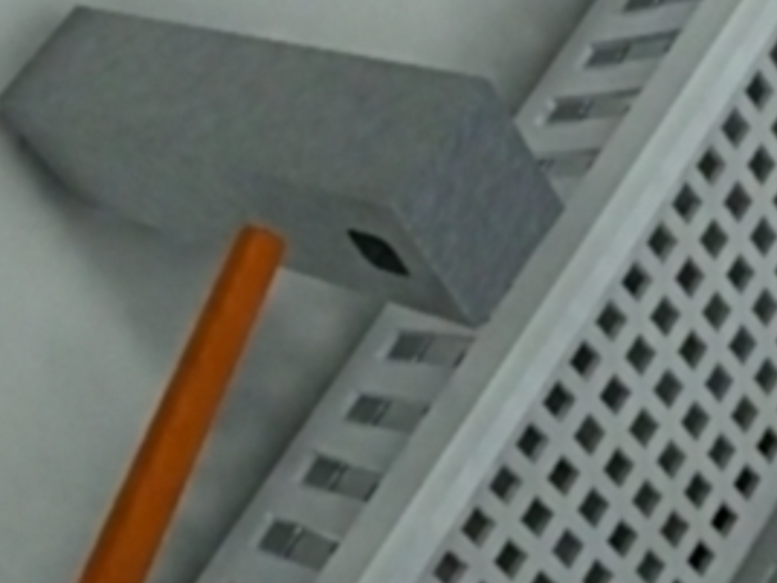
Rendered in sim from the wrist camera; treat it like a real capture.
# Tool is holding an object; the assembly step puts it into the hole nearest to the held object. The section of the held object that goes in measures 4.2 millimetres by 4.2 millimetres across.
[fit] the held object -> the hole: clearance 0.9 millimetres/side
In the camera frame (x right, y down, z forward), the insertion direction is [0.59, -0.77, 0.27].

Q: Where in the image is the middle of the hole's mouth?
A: (378, 253)
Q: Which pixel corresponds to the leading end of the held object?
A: (264, 232)
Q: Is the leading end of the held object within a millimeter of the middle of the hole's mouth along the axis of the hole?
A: No
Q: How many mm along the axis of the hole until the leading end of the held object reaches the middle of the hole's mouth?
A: 6.1 mm
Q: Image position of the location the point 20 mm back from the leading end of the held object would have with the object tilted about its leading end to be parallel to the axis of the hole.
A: (132, 403)
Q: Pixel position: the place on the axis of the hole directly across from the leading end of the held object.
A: (341, 302)
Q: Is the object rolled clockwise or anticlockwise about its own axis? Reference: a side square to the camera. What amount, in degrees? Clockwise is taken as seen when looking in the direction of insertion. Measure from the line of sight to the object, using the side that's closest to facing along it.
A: Hard to tell from this view: somewhere between 55.0° clockwise and 25.0° clockwise. I'd look again from closer, or from another side.
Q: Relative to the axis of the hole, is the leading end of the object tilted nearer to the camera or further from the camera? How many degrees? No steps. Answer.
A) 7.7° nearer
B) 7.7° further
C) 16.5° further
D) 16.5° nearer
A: A
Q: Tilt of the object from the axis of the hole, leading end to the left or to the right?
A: Left
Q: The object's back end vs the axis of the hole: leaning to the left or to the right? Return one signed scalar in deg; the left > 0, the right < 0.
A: -13.6
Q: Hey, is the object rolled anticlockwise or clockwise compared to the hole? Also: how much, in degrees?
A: Unclear from this view: probably between 4.0° clockwise and 26.0° anticlockwise. I'd look again from closer, or from another side.
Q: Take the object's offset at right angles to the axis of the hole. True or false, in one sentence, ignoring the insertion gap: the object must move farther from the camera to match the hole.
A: True, it must move farther from the camera.
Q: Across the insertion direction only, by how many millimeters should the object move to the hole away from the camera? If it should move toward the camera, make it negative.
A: +2.7 mm
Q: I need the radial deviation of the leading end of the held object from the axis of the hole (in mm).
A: 9.9
